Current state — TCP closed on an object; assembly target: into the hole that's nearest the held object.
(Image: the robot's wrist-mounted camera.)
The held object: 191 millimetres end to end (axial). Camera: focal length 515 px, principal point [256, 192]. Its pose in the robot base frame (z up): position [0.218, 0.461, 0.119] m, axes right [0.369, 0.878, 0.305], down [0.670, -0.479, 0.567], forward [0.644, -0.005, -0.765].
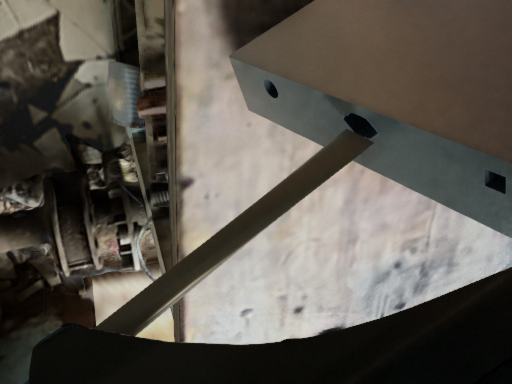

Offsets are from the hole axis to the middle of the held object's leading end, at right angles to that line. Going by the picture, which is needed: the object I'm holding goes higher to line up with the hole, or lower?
higher
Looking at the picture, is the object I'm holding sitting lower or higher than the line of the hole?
lower
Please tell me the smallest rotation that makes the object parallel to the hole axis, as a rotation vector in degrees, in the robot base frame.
[-3, -1, -3]
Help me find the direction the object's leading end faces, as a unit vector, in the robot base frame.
[0.02, 0.96, -0.28]
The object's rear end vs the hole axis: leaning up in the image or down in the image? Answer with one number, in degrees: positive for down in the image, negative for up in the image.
1
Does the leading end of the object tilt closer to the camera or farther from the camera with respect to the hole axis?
closer
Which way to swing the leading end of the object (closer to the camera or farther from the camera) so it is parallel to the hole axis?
farther
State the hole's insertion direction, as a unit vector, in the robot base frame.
[0.09, 0.94, -0.33]
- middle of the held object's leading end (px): [359, 135]
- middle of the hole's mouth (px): [360, 125]
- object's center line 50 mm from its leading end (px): [240, 231]
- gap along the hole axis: 2 mm
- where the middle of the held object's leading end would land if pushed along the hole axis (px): [364, 131]
